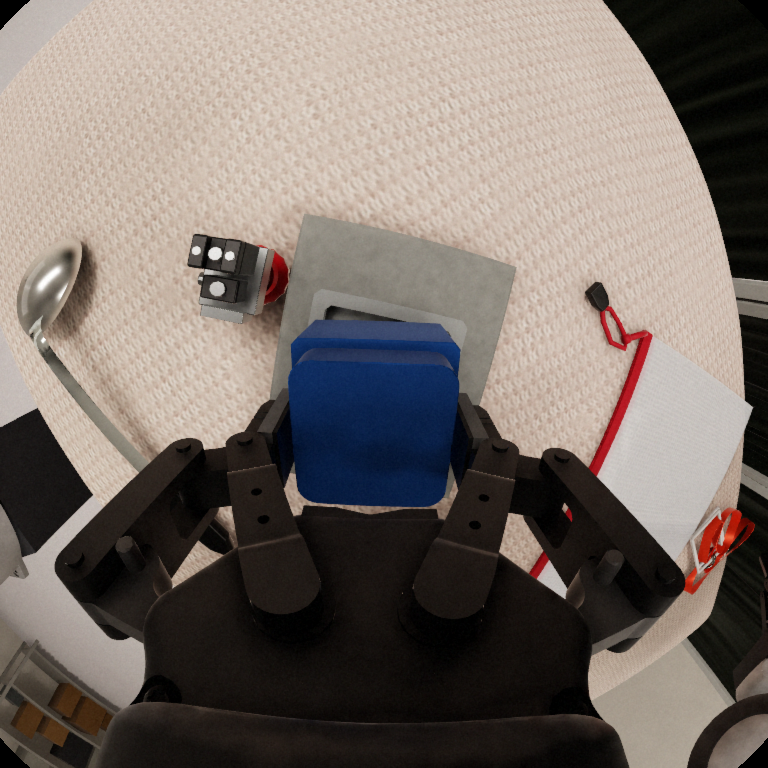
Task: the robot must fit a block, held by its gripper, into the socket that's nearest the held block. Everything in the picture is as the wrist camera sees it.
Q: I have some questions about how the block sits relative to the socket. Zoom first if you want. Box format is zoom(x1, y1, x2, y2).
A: zoom(240, 240, 480, 480)
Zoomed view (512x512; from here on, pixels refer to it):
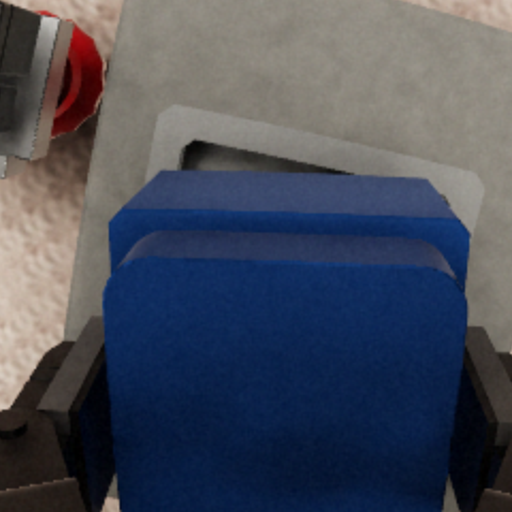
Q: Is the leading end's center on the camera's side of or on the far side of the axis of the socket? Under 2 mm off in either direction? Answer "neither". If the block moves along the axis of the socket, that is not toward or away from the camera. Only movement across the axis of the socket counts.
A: neither
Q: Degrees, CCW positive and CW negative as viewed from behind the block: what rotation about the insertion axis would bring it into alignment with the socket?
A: -11.0°
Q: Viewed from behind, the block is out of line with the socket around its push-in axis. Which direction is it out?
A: Counterclockwise
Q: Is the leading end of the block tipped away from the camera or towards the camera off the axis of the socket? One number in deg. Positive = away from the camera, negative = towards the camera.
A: -3.8
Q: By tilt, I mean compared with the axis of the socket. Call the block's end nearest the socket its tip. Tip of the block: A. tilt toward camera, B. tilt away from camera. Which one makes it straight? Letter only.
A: B
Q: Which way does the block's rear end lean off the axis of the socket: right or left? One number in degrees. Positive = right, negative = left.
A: -4.8
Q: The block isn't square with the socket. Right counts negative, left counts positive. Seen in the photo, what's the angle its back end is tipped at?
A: 4.8°
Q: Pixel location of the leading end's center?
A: (289, 311)
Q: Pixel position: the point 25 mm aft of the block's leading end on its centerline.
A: (286, 359)
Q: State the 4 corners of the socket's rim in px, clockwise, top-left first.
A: (183, 137), (454, 197), (385, 451), (134, 405)
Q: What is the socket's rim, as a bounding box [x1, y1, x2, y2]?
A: [134, 137, 454, 451]
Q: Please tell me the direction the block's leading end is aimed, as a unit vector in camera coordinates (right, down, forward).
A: [0.00, -0.35, 0.94]
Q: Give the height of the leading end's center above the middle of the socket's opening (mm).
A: 7.3
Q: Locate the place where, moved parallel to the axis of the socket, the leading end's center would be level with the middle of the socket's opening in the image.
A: (288, 302)
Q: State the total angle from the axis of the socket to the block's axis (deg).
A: 6.1
